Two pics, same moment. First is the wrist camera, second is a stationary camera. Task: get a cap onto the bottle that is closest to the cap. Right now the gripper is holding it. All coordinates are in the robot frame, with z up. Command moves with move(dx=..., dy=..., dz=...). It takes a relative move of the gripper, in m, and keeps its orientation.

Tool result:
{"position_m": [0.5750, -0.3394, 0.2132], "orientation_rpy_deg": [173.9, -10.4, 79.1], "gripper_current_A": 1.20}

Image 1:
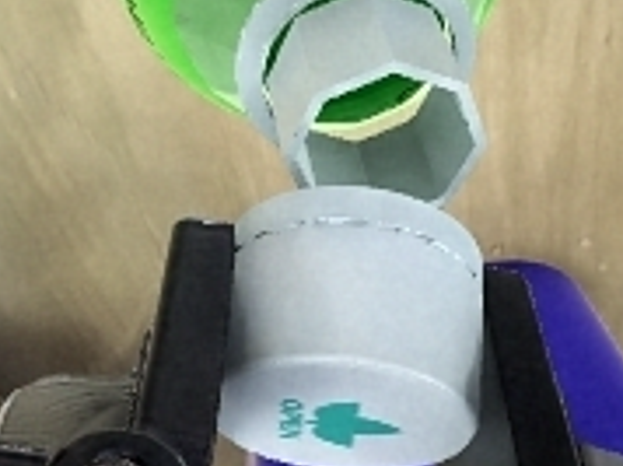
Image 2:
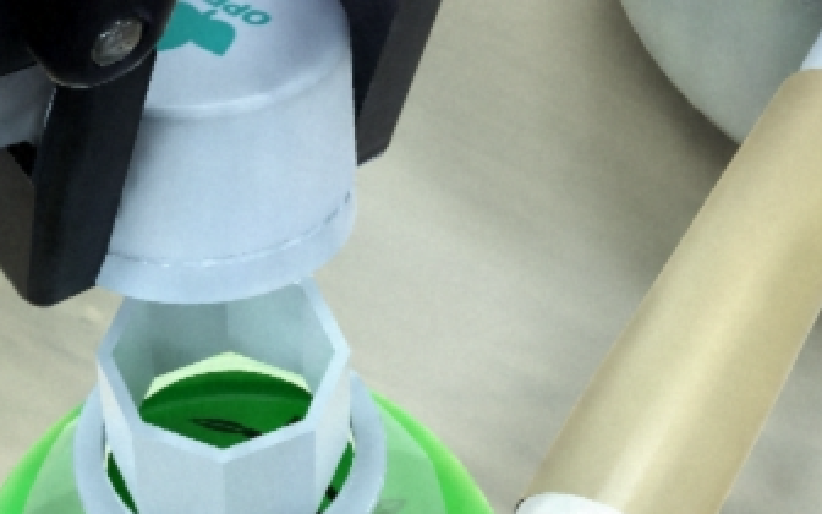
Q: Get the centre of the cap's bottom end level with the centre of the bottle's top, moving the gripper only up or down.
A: move(dx=0.0000, dy=0.0000, dz=-0.0097)
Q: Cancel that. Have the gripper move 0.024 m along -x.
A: move(dx=-0.0240, dy=0.0000, dz=0.0000)
